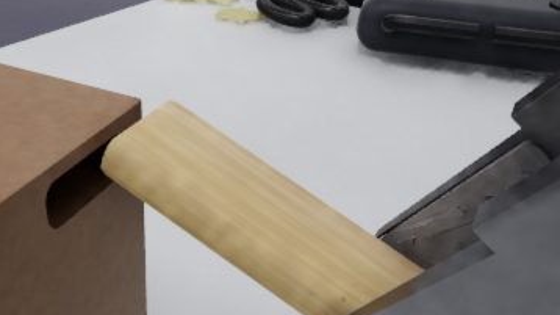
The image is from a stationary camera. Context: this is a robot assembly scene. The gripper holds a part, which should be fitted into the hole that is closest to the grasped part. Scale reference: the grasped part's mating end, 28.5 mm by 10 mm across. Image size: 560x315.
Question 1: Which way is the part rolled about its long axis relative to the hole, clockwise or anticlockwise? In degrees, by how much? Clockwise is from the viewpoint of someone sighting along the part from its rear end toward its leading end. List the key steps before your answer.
Across its leading end, its midline runs from (129, 147) to (142, 114)
Matched to the hole, that would run from (129, 147) to (142, 115)
So it's rolled about 2° clockwise
Answer: 2° clockwise

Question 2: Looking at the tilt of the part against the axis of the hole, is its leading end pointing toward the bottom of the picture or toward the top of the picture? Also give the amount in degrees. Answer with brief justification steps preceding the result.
Leading end at (135, 131)
50 mm back along its center line: (321, 261)
If it were straight, that would be at (354, 192)
The difference has a component of 75.8 px toward the bottom of the picture
At about 4.93 px/mm, that's 75.8 / 4.93 = 15.4 mm
Its rear end leans asin(15.4 / 50) = 18° that way, so its leading end points toward the top of the picture
Answer: 18° up

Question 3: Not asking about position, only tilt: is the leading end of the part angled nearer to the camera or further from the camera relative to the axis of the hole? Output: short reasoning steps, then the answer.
If it were straight, the part would be seen about 62° from end-on
It's seen about 73° from end-on
Its rear end leans 73 - 62 = 11° further from the camera, so its leading end points nearer to the camera
Answer: nearer

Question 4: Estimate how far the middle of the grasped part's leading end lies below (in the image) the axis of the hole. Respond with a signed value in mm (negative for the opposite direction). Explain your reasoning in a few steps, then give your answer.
Leading end at (135, 131), hole at (88, 179)
Gap along the axis ≈ 7.4 mm
Pushed straight in, it lands at (108, 124)
Its miss has a component of 58.8 px toward the top of the picture
Scale that way ≈ 4.4 px/mm
Offset = 58.8 / 4.4 = 13.4 mm
Answer: -13.4

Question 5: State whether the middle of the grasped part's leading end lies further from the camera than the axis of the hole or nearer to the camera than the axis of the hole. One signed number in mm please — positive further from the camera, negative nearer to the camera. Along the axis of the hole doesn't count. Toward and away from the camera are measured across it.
1.9

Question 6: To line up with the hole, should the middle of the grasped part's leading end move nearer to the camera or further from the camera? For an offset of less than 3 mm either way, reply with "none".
none

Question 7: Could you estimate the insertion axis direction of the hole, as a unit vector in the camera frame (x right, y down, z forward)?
[-0.87, -0.30, 0.38]

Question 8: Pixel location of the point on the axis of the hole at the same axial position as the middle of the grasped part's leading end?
(115, 188)

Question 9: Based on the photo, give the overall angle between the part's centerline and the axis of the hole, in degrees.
21
